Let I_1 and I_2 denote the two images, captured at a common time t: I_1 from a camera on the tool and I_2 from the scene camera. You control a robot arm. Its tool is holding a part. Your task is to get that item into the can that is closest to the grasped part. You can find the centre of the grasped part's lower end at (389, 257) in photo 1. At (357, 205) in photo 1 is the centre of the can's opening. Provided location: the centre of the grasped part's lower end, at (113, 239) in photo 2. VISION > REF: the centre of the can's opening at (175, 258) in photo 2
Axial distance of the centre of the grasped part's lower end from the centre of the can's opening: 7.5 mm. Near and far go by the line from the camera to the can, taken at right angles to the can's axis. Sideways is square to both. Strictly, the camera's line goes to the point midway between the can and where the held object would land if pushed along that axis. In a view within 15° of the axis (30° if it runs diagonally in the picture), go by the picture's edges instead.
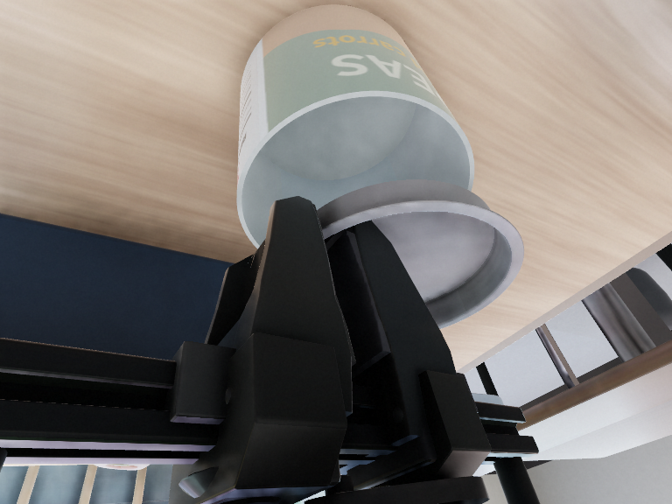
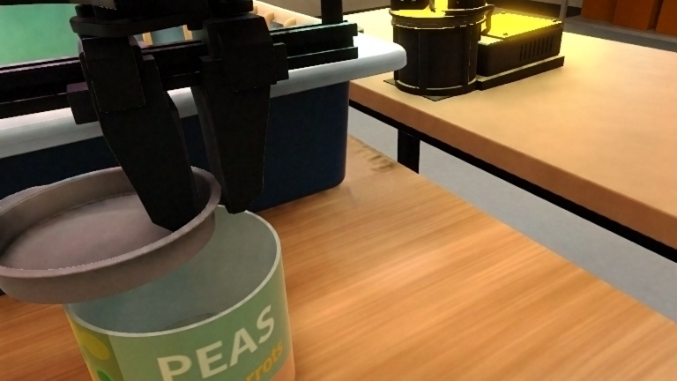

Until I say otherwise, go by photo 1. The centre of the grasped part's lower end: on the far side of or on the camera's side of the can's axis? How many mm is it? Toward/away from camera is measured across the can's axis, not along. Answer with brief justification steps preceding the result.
Photo 1: leading end at (389, 257), can at (357, 205)
Photo 2: leading end at (113, 239), can at (175, 258)
Let g be the gap along the axis, d the offset away from photo 1's camera, and s the offset to the right in photo 1
s ≈ 4.2 mm
In photo 1 it looks 16.9 mm out along the axis: 0.69 g + 0.73 d - 0.02 s = 16.9
In photo 2 it looks -15.5 mm across the axis (right is positive): -0.79 d - 0.61 s = -15.5
Solving: g = 7.3 mm, d = 16.4 mm
=> far side, 16.4 mm
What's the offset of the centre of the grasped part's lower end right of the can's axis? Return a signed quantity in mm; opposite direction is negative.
4.2
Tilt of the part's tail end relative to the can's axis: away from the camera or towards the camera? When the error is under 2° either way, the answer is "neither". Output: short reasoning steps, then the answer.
If it were straight, the part would be seen about 52° from end-on
It's seen about 55° from end-on
Its tail end leans 55 - 52 = 3° away from the camera, so its leading end points towards the camera
=> away
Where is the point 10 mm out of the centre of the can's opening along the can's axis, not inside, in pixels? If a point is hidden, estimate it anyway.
(365, 231)
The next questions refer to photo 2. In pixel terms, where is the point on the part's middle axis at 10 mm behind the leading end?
(103, 209)
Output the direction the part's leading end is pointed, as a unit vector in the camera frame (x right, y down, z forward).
[0.08, 0.90, 0.43]
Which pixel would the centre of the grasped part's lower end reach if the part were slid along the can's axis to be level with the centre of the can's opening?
(119, 260)
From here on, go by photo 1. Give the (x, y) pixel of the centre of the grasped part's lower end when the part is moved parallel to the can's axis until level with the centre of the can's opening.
(383, 239)
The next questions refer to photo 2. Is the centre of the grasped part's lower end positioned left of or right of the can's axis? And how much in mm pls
left, 15.1 mm
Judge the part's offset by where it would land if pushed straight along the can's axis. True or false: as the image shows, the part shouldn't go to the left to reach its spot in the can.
True
